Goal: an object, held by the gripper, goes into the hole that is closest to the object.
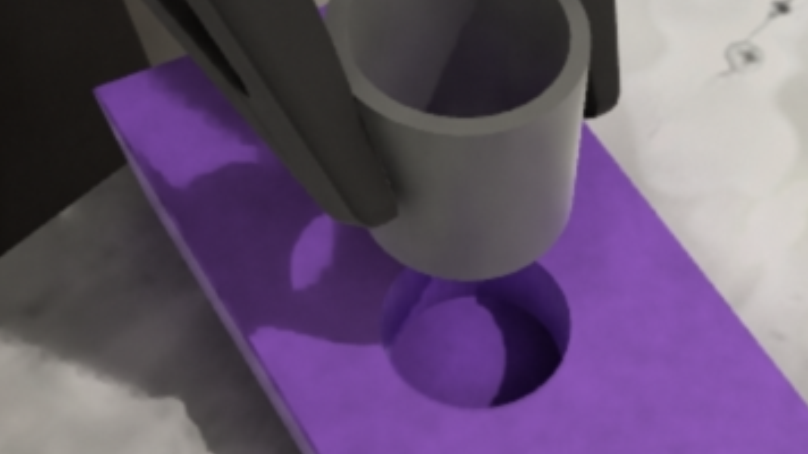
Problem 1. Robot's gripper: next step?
Shift the object 1 mm right and 5 mm toward the camera. Then guide it straight in.
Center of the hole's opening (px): [476, 322]
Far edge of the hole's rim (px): [475, 241]
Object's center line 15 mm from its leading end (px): [462, 97]
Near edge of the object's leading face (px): [468, 280]
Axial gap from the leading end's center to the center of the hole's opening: 22 mm
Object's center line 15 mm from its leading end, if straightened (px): [464, 97]
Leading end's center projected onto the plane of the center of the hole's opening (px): [469, 287]
